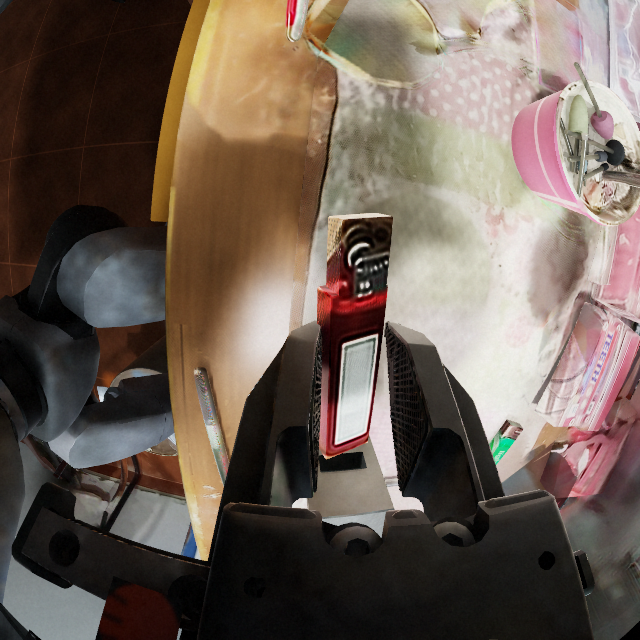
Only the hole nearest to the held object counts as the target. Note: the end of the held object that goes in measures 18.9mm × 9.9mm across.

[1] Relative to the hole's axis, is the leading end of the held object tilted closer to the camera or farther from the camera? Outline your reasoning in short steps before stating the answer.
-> If it were straight, the held object would be seen about 47° from end-on
It's seen about 41° from end-on
Its tail end leans 47 - 41 = 6° closer to the camera, so its leading end points farther from the camera
=> farther
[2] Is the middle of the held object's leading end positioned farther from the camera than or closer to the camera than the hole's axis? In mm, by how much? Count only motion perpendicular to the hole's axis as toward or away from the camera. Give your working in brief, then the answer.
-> Leading end at [341, 444], hole at [342, 461]
Gap along the axis ≈ 10.8 mm
Pushed straight in, it lands at [341, 462]
Its miss has a component of 0.9 px closer to the camera
Scale that way ≈ 1.65 px/mm
Offset = 0.9 / 1.65 = 0.5 mm
=> closer, 0.5 mm
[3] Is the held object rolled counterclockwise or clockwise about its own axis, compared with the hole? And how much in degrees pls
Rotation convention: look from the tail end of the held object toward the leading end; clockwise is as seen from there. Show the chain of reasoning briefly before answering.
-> Across its leading end, its midline runs from [320, 452] to [362, 436]
Matched to the hole, that would run from [318, 446] to [364, 442]
So it's rolled about 19° counterclockwise
=> counterclockwise, 19°
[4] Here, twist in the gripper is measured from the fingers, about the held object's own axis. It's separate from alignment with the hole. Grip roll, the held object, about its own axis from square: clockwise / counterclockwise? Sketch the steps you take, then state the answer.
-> Across its leading end, its midline runs from [320, 452] to [362, 436]
Square in the fingers, that would run from [318, 443] to [365, 444]
So it's rolled about 27° counterclockwise
=> counterclockwise
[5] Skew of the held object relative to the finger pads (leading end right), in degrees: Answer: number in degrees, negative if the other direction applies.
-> 0
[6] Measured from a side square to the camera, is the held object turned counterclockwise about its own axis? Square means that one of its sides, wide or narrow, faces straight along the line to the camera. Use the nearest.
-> yes
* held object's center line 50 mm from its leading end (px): [348, 336]
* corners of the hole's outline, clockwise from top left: [318, 455], [362, 451], [367, 468], [320, 472]
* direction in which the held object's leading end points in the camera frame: [0.00, 0.90, 0.44]
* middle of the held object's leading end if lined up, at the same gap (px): [343, 443]
